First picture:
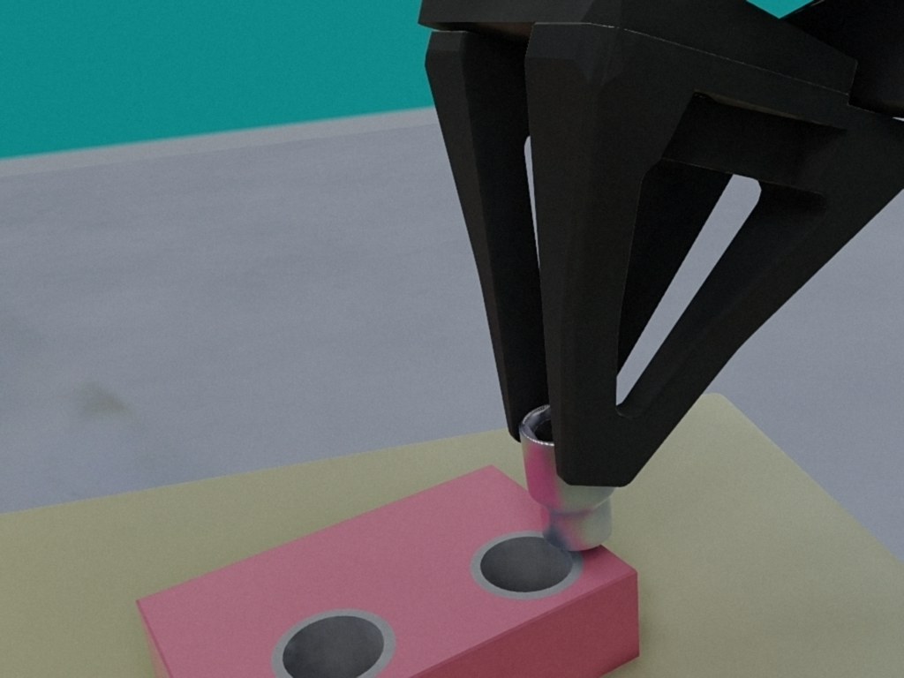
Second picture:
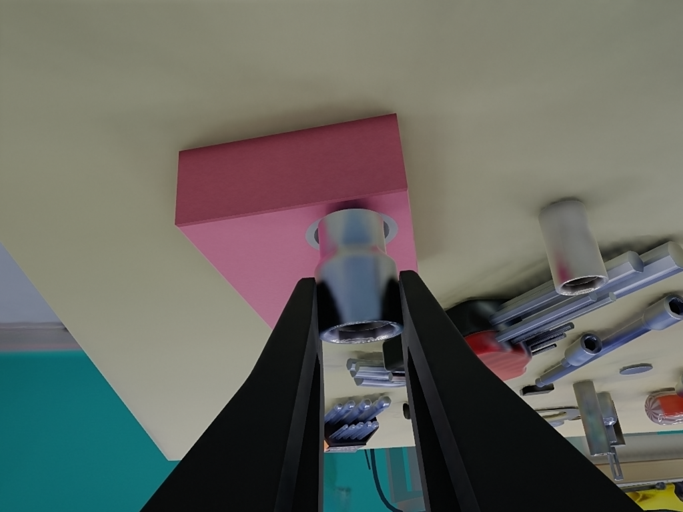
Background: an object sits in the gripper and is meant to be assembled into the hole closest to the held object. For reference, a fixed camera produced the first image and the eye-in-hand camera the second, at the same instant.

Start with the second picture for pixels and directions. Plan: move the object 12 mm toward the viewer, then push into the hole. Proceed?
Not yet. That move goes the wrong way. Swing the object's back end 4° toward the viewer, pivoting on its leading end. Shift the object 12 mm away from the viewer. Then push it straight in.

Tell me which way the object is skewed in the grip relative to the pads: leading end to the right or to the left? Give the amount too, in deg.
2° left
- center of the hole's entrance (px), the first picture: (526, 563)
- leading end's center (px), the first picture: (577, 529)
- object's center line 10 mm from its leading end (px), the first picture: (572, 486)
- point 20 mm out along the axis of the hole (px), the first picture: (519, 474)
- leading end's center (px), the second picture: (350, 223)
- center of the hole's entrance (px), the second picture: (351, 233)
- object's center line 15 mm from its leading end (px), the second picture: (357, 288)
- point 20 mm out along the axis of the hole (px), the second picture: (359, 312)
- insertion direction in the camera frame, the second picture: [-0.08, -0.90, 0.44]
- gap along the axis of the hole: 4 mm
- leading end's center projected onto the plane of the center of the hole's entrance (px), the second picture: (348, 208)
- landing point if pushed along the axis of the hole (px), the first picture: (578, 544)
